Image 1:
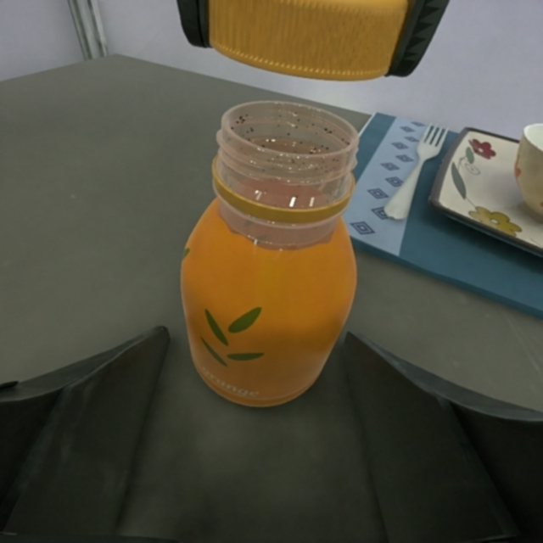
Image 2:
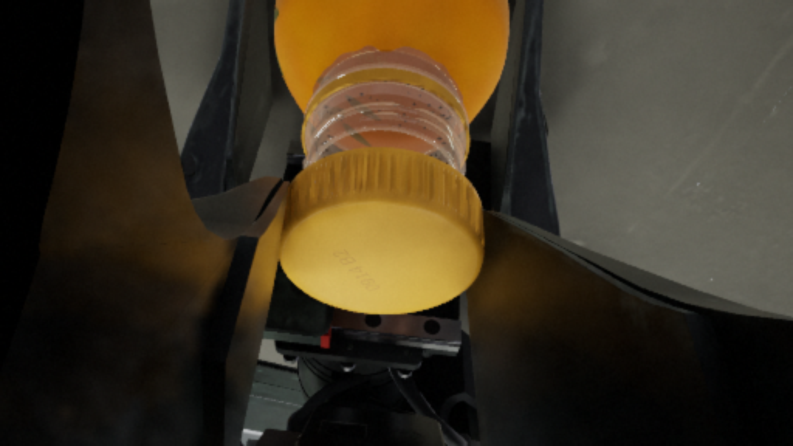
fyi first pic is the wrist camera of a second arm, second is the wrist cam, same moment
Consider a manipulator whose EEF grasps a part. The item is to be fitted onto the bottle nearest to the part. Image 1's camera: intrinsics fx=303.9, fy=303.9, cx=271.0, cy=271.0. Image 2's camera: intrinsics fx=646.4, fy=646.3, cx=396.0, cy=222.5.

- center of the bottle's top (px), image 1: (291,124)
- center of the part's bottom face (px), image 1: (299,52)
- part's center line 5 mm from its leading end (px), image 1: (304,24)
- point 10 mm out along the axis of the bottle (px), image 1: (297,79)
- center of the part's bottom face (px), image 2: (382,216)
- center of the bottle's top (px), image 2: (383,182)
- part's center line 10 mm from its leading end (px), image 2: (380,256)
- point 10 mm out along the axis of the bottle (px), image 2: (381,217)
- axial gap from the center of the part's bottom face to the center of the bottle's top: 14.1 mm
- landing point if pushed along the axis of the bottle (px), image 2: (385,166)
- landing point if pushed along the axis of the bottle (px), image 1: (290,117)

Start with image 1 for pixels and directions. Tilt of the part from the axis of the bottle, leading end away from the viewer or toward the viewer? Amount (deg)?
away, 1°

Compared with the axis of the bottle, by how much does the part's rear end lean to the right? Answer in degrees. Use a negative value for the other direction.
1

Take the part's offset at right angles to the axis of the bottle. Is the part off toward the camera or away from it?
away

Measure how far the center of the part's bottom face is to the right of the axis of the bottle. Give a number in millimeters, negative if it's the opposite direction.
-0.4
